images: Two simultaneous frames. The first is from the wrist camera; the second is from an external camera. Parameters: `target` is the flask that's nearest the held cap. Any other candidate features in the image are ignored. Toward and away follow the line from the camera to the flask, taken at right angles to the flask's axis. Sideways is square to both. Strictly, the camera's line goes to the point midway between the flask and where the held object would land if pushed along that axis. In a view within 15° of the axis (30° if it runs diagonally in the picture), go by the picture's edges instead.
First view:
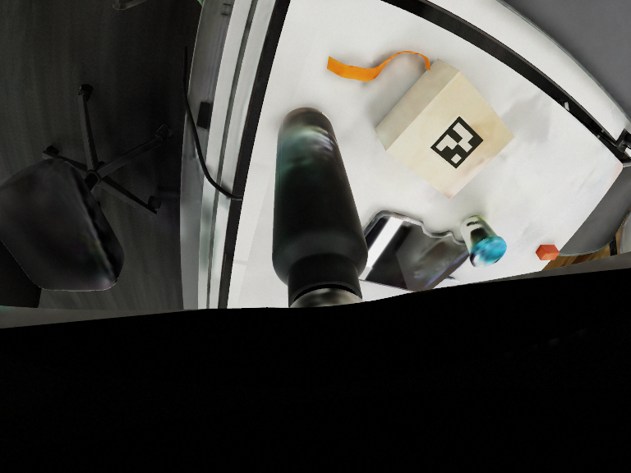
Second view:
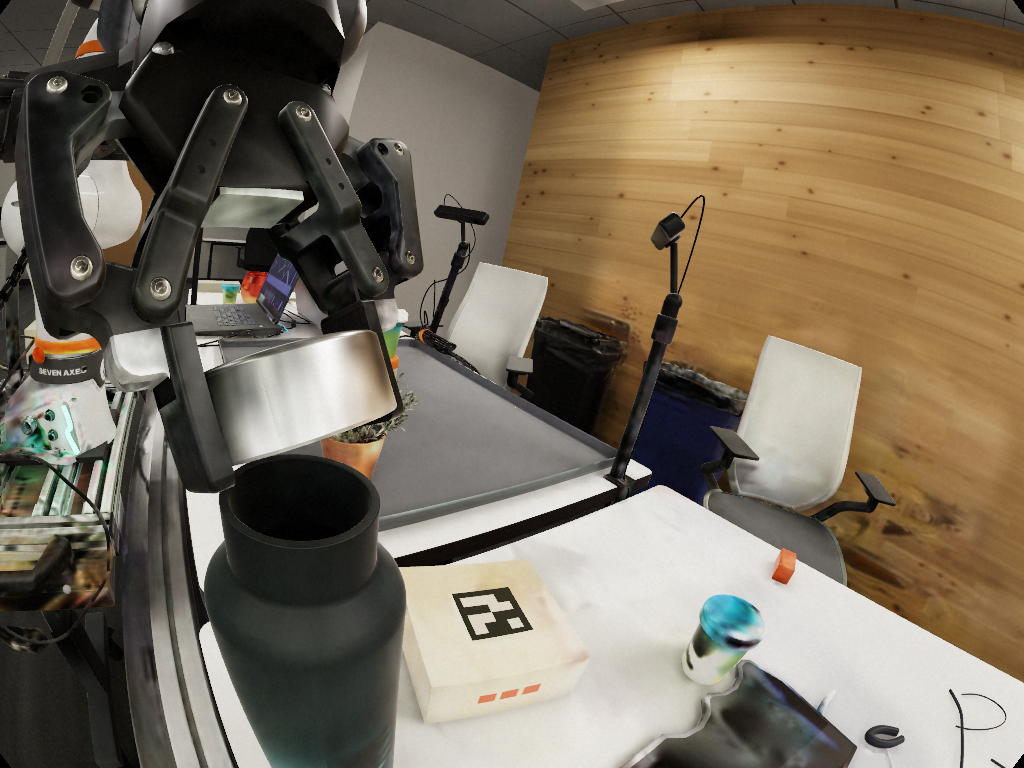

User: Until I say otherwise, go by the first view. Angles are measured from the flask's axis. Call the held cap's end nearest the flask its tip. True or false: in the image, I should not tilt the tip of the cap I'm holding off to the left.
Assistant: False

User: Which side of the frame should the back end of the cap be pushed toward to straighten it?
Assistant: Right

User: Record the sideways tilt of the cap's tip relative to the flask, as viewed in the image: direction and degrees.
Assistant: Right, 3°

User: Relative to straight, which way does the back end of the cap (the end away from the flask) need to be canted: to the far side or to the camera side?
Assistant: Far side

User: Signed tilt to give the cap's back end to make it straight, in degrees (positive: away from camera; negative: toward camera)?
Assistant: +29°

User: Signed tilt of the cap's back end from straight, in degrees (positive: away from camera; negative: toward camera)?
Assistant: -29°
